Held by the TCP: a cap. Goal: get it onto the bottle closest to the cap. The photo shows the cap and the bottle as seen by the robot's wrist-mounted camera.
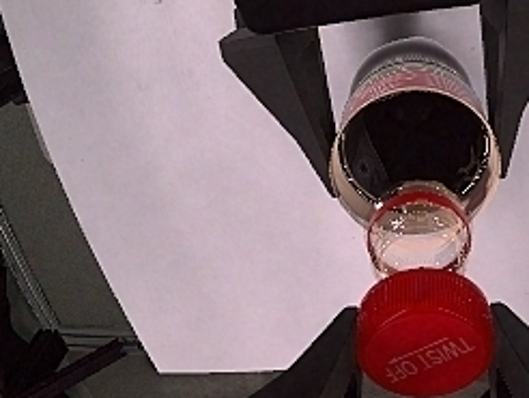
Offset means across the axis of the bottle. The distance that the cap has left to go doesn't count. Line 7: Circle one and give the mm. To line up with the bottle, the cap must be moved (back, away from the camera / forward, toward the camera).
Back, away from the camera, 4 mm
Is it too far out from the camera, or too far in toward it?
Too far in toward the camera, 4 mm.
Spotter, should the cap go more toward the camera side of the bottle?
No
